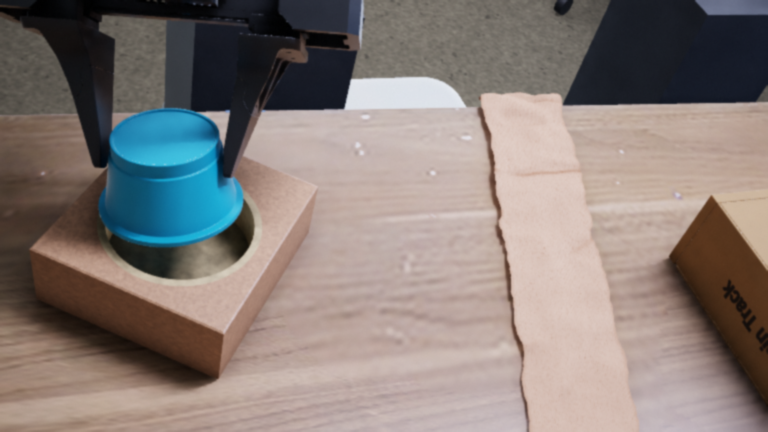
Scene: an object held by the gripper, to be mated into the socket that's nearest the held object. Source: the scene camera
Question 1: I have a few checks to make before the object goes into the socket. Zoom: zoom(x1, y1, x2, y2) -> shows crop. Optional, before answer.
zoom(10, 90, 290, 370)
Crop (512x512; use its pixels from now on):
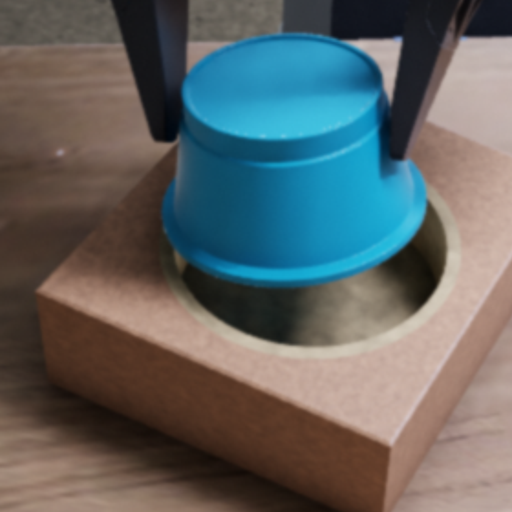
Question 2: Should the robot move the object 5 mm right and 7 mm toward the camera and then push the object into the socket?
Not yet. Tilt the object's top 7° right and 10° toward the camera, pivoting on its bottom. Then make that move, and slide it straight in.
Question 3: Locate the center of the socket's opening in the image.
(313, 242)
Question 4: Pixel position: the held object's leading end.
(296, 205)
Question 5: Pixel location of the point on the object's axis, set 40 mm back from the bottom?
(284, 91)
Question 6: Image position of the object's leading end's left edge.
(163, 211)
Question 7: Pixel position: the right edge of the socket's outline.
(447, 247)
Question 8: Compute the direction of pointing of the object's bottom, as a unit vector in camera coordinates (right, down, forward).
[-0.07, 0.79, 0.61]
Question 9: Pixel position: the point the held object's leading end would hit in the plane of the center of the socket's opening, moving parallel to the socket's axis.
(296, 223)
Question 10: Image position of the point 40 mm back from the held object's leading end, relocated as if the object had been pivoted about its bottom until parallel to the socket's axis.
(300, 106)
